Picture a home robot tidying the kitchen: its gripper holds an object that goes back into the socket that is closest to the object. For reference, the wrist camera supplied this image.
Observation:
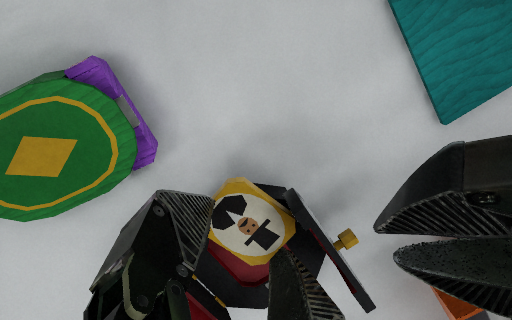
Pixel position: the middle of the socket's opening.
(252, 254)
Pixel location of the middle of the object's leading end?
(247, 219)
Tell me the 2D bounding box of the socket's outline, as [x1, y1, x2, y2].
[207, 216, 294, 287]
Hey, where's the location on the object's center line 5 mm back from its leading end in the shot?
(247, 223)
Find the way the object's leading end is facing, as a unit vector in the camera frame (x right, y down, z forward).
[-0.07, -0.34, 0.94]
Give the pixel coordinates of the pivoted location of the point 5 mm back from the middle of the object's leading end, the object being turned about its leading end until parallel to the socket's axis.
(247, 224)
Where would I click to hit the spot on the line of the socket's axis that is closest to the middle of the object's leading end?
(253, 258)
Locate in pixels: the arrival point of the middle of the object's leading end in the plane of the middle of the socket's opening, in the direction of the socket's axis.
(246, 214)
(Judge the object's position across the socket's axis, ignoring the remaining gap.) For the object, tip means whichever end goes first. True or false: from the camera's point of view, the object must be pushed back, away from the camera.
True
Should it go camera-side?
No.
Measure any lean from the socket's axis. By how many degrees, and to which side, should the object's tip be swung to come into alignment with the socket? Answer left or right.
2 degrees, left
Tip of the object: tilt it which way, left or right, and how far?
2° to the left
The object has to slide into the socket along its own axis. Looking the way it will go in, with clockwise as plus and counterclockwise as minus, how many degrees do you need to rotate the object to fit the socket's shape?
+17°
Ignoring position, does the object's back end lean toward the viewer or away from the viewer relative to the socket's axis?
Toward
